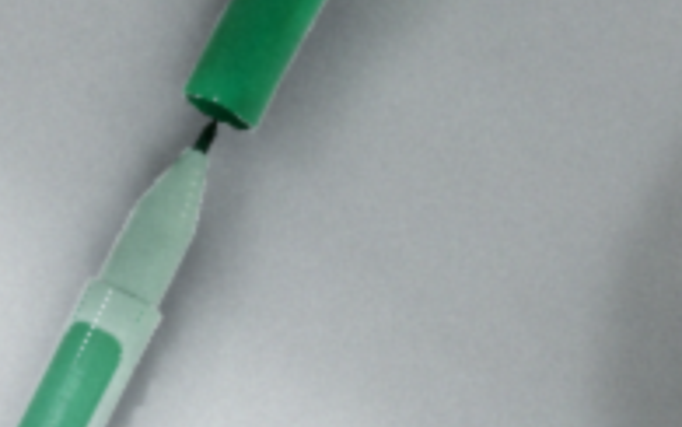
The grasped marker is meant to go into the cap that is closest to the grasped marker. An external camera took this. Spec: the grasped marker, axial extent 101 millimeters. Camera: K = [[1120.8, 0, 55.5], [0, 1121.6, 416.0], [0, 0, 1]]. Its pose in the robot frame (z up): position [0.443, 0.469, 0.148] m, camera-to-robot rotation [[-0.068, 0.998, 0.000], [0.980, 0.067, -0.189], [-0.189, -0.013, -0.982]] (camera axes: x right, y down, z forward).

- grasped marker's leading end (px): [217, 116]
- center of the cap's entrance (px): [217, 112]
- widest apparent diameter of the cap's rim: 72 px
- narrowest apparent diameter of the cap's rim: 14 px
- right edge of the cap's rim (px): [250, 129]
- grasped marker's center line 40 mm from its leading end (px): [71, 403]
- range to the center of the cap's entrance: 14.5 cm
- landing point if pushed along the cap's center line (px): [218, 114]
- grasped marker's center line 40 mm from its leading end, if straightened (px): [71, 402]
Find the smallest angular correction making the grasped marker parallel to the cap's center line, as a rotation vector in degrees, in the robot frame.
[1, 3, -1]
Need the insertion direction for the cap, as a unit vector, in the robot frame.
[-0.91, 0.40, 0.04]
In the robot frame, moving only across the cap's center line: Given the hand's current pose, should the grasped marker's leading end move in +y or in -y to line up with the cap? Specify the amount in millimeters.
-y, 0.1 mm
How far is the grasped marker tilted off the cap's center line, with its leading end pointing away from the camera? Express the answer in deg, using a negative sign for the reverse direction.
3
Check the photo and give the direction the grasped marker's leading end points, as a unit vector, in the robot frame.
[-0.92, 0.39, -0.02]
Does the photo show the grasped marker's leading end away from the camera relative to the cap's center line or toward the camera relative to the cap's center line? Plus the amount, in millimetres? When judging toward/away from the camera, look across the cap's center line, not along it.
Hard to tell from this view: somewhere between 7.0 mm toward and 3.0 mm away. I'd look again from closer, or from another side.
